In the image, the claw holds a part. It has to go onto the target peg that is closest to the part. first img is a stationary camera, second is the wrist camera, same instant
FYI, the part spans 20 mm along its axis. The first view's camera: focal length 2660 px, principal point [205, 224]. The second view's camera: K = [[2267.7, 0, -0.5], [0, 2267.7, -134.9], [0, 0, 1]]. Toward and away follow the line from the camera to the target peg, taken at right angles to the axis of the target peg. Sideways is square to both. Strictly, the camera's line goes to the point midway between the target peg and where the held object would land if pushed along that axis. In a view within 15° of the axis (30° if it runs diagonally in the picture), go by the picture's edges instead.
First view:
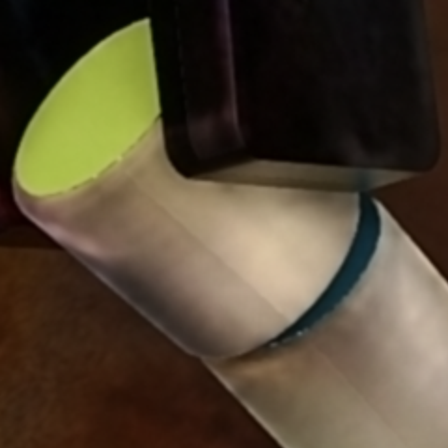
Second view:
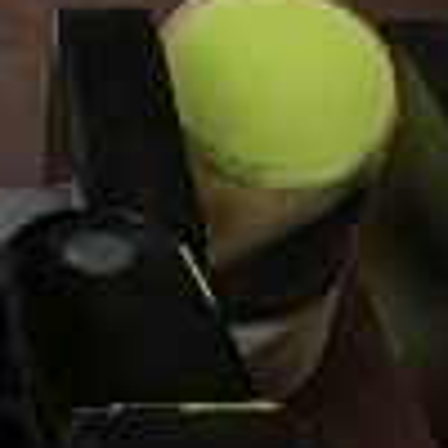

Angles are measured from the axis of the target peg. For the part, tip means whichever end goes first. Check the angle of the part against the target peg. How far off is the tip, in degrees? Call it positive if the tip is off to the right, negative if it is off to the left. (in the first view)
+5°

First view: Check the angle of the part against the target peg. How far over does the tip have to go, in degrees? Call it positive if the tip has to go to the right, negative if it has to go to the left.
-5°
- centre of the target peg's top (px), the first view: [281, 272]
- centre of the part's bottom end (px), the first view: [269, 262]
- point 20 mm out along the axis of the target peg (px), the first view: [128, 100]
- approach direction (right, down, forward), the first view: [0.57, 0.63, 0.53]
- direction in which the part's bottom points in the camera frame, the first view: [0.65, 0.58, 0.49]
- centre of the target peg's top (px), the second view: [238, 220]
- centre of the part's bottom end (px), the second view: [236, 204]
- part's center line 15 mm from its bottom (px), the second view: [268, 106]
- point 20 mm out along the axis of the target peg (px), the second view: [258, 98]
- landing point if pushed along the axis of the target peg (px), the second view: [234, 214]
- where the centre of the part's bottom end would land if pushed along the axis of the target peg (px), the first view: [281, 277]
